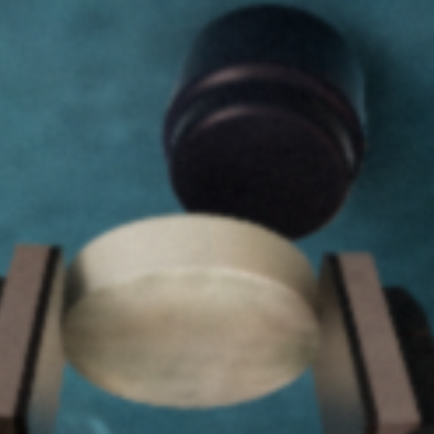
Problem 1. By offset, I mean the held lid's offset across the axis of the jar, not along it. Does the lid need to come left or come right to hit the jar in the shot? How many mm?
Right, 8.2 mm
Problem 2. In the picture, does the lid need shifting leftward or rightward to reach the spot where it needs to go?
It needs shifting rightward.
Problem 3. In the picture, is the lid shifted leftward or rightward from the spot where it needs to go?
It's shifted leftward.
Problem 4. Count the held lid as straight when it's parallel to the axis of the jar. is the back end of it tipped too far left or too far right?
right
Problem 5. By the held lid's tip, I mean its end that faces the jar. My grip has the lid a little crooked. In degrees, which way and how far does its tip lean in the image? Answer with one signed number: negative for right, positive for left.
9°
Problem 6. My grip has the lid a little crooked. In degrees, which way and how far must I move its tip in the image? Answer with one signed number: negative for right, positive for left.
-9°
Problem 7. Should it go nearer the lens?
No
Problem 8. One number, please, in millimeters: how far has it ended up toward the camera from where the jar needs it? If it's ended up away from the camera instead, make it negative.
+2.3 mm
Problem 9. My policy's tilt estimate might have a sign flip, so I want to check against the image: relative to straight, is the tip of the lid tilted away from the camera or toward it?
The tip is tilted toward the camera.
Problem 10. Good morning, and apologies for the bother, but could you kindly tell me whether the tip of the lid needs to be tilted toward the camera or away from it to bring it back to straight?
Away
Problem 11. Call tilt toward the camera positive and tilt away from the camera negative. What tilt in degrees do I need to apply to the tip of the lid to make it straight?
-7°
